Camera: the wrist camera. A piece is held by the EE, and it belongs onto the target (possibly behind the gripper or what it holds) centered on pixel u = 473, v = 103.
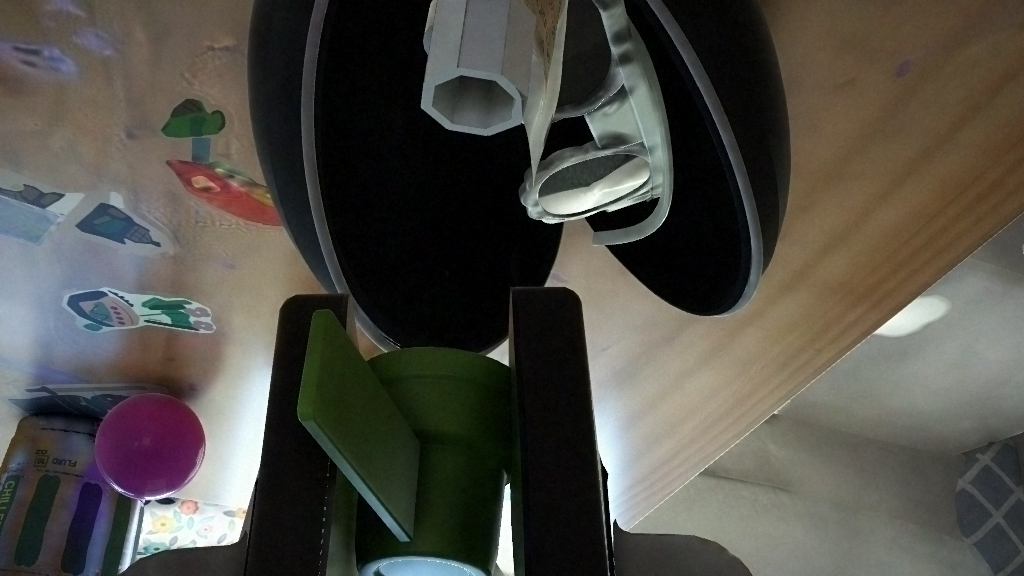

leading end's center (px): (440, 386)
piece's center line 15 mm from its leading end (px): (426, 526)
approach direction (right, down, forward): [0.09, -0.88, 0.47]
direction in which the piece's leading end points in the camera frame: [0.05, -0.85, 0.53]
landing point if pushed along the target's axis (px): (474, 121)

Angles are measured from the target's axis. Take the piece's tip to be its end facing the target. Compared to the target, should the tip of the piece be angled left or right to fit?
Right.

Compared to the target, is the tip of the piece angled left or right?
Left.

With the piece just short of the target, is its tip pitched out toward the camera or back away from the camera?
Back away from the camera

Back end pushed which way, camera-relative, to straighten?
Away from the camera.

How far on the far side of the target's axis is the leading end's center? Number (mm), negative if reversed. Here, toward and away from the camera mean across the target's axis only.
3.4

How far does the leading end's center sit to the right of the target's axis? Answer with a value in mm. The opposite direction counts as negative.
0.3

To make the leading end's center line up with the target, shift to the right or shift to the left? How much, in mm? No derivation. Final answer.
left, 0.3 mm
